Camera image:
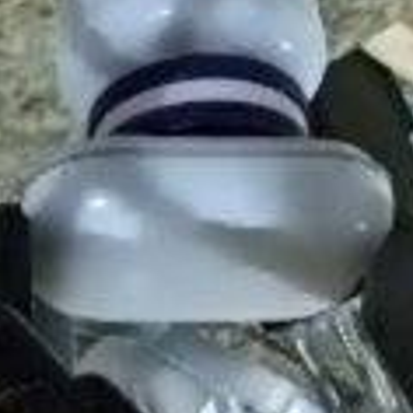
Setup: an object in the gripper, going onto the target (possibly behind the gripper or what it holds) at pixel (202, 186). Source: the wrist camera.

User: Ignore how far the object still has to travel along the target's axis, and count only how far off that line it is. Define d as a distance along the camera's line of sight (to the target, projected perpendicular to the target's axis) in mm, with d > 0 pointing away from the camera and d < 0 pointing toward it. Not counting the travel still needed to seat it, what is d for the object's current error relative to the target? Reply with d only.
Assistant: -2.4
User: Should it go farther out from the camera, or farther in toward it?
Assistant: Farther out from the camera, 2.4 mm.
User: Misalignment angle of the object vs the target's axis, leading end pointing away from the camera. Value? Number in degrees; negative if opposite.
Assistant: 1
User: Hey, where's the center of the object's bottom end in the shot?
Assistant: (199, 186)
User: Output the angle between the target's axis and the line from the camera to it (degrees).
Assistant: 61 deg
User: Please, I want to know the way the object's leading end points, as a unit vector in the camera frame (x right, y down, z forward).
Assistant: [0.02, -0.83, 0.55]
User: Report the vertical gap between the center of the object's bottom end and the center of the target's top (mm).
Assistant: 1.3 mm
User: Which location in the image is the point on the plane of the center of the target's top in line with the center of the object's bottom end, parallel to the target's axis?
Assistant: (199, 179)
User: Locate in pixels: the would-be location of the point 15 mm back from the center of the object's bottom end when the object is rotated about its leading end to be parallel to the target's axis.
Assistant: (207, 267)
